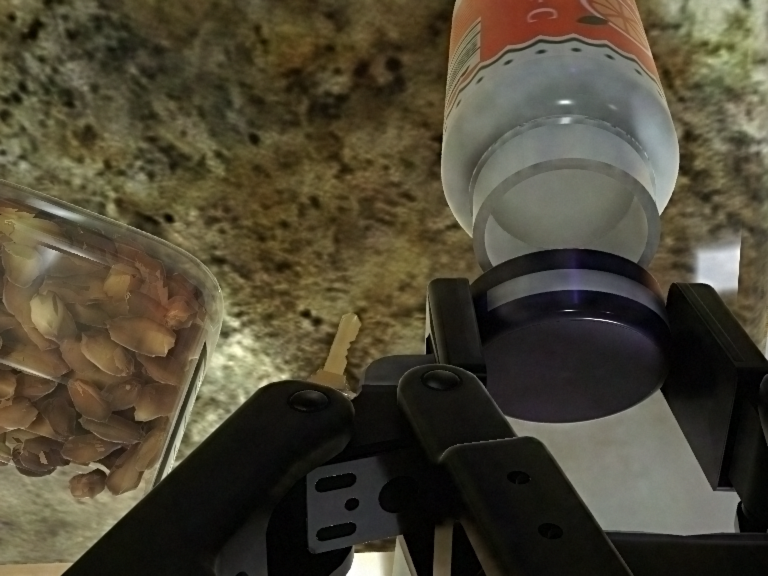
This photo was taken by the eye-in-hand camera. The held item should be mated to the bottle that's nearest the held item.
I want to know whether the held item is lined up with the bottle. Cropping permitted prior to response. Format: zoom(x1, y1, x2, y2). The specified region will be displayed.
zoom(410, 50, 760, 400)
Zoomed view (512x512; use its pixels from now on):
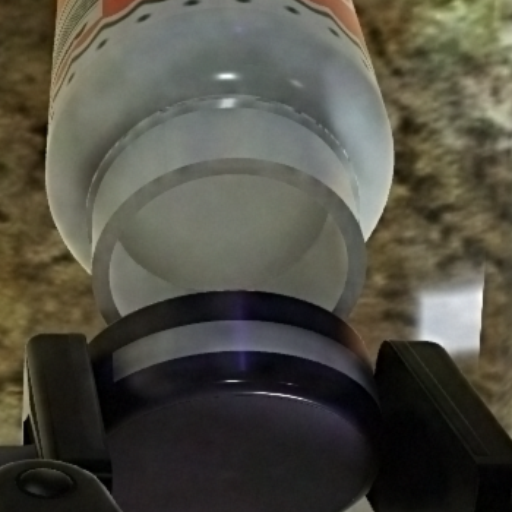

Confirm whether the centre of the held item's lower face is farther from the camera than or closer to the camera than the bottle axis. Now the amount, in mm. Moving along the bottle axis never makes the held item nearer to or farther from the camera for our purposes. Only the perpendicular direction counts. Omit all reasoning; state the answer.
12.1 mm farther

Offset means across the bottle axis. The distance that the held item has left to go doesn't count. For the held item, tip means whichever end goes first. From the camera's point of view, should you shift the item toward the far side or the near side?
The near side

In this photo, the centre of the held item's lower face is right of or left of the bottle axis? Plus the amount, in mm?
2.6 mm left

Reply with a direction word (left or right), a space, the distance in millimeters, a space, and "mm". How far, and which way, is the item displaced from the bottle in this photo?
left 2.6 mm

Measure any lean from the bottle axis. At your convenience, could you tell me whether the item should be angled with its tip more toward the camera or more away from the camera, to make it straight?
Away

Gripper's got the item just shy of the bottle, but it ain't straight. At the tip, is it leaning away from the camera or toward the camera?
Toward
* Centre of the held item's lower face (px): (217, 382)
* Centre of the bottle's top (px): (227, 274)
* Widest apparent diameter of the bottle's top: 277 px
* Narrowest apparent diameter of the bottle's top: 215 px
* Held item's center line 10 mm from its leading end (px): (223, 445)
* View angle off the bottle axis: 36°
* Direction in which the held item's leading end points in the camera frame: [0.04, -0.79, 0.61]
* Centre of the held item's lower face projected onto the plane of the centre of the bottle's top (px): (214, 346)
